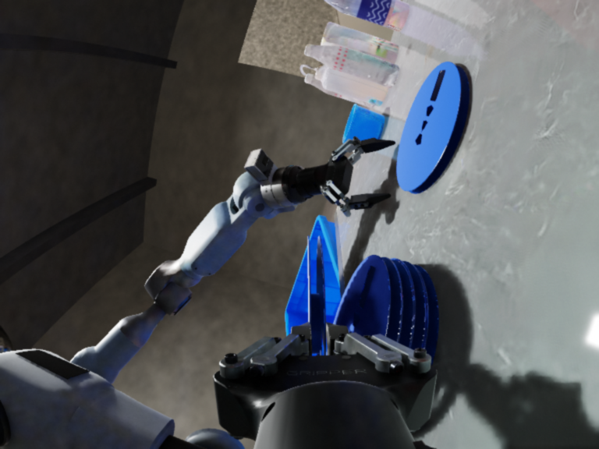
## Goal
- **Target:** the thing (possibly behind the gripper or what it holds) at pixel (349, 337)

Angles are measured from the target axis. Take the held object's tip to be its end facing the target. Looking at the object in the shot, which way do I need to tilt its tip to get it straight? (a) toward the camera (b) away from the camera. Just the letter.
b

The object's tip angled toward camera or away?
toward

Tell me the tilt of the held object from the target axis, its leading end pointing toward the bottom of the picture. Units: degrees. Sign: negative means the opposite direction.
-15

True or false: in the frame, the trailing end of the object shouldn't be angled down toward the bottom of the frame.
True
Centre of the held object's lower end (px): (320, 323)
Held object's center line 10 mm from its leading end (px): (310, 323)
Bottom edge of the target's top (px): (327, 417)
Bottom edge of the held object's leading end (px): (320, 408)
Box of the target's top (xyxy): [322, 254, 389, 422]
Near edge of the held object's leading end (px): (326, 328)
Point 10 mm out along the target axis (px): (340, 335)
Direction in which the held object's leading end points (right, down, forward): [1.00, -0.01, -0.02]
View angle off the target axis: 73 deg
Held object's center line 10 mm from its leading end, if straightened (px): (310, 321)
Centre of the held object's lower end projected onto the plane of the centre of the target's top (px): (351, 330)
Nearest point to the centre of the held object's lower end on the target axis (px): (318, 330)
